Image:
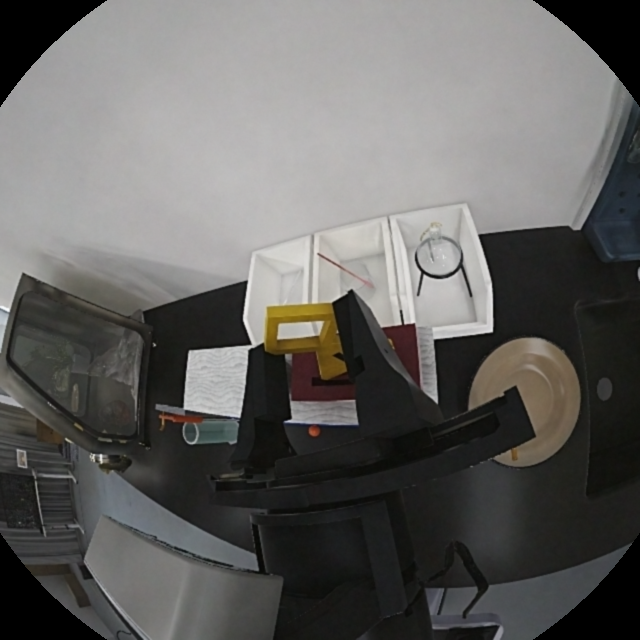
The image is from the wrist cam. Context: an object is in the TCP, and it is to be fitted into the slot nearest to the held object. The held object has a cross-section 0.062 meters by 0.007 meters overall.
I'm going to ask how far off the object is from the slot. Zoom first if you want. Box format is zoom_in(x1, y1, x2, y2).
zoom_in(270, 240, 500, 470)
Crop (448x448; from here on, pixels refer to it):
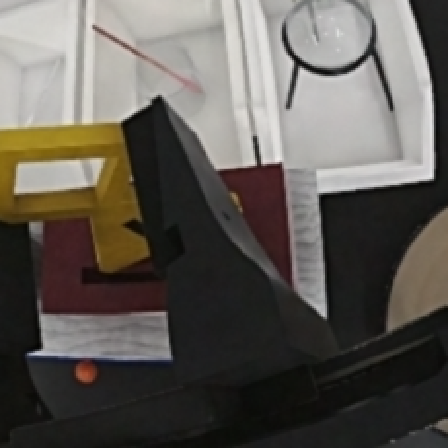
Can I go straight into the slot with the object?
Not yet. Tilt the object's rear end 10° nearer to the camera, pivoting on its leading end. Turn it 17° clockwise, as seen from its rear end. Move the object 16 mm toward the bottom of the picture and 4 mm further from the camera. Then slide it straight in.
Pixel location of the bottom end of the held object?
(171, 237)
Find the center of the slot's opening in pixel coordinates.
(151, 272)
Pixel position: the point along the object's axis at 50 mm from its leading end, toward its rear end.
(102, 200)
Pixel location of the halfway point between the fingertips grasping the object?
(69, 175)
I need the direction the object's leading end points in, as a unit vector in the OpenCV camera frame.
[0.55, 0.36, 0.75]
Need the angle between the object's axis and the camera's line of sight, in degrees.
29°
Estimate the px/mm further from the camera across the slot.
2.3
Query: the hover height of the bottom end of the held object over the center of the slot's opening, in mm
5 mm
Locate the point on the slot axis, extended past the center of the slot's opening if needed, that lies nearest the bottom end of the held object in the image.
(147, 271)
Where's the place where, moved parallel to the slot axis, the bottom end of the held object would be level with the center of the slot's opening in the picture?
(175, 239)
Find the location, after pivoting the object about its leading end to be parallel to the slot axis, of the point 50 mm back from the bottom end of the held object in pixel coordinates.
(124, 212)
